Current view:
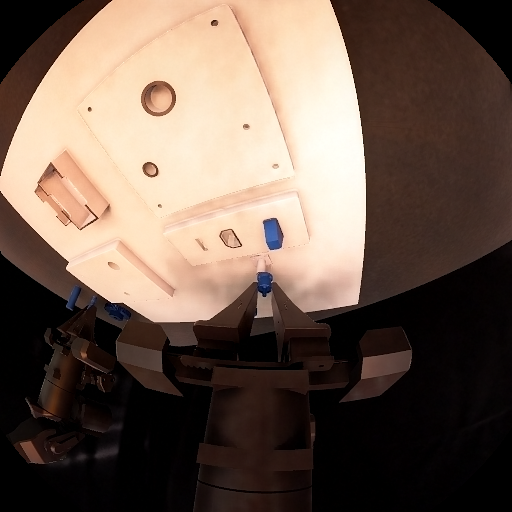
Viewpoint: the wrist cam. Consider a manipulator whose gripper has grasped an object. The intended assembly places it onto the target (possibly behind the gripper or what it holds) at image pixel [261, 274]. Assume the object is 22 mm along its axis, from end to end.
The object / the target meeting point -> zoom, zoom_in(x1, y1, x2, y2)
zoom_in(220, 220, 320, 320)
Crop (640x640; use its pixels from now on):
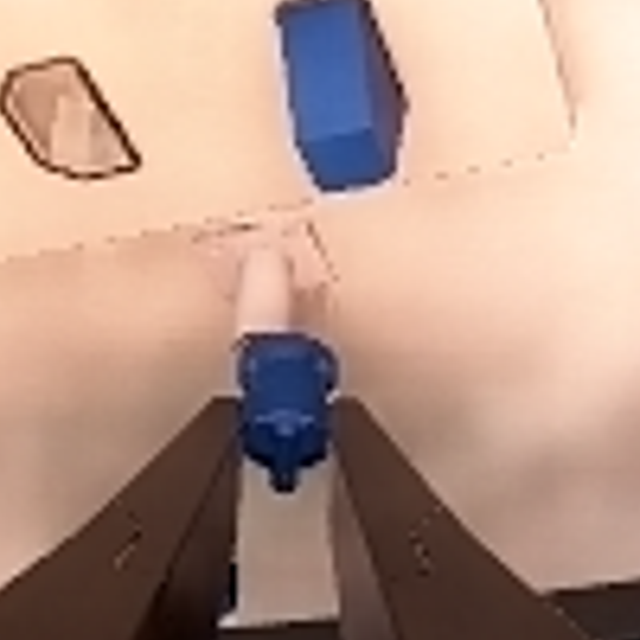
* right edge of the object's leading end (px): [338, 365]
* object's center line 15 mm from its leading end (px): [285, 446]
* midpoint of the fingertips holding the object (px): [292, 415]
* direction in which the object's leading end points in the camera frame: [0.06, -0.69, 0.72]

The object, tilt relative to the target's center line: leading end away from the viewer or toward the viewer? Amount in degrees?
away, 8°
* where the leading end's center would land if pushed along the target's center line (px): [288, 350]

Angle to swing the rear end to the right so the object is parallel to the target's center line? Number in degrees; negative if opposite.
0
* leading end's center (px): [288, 364]
